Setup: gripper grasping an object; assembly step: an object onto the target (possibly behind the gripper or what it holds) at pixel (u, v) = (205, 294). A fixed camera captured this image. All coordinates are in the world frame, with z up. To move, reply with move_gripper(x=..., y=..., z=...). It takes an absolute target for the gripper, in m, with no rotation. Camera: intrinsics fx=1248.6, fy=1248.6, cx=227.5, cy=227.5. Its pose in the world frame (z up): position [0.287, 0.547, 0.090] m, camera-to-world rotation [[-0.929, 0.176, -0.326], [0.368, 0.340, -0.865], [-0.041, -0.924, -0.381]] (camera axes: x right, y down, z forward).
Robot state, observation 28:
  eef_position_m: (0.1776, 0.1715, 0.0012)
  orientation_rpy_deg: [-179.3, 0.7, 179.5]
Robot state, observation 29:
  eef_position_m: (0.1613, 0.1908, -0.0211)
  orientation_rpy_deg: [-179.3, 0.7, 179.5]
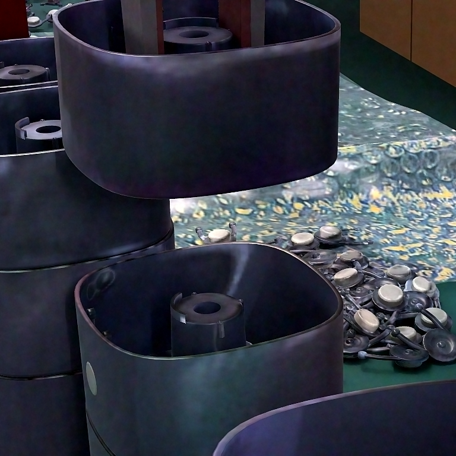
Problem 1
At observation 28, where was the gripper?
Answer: (0.1776, 0.1715, 0.0012)
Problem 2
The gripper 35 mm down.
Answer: move_gripper(x=0.1613, y=0.1908, z=-0.0561)
